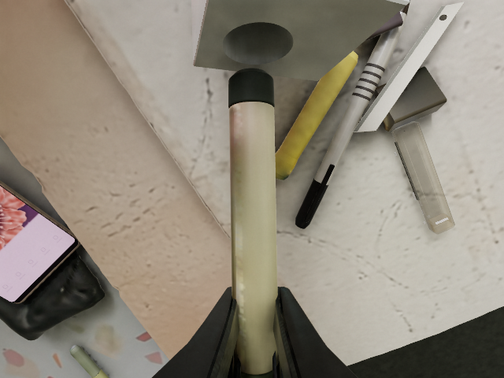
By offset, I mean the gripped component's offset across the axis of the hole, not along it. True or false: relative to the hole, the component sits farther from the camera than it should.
True
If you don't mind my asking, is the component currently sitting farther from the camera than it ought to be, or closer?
farther
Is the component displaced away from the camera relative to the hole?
Yes
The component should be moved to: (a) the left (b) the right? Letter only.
b
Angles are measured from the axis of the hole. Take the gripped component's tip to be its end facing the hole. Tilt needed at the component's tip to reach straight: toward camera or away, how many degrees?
Away, 3°
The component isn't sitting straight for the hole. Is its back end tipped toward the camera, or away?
Away
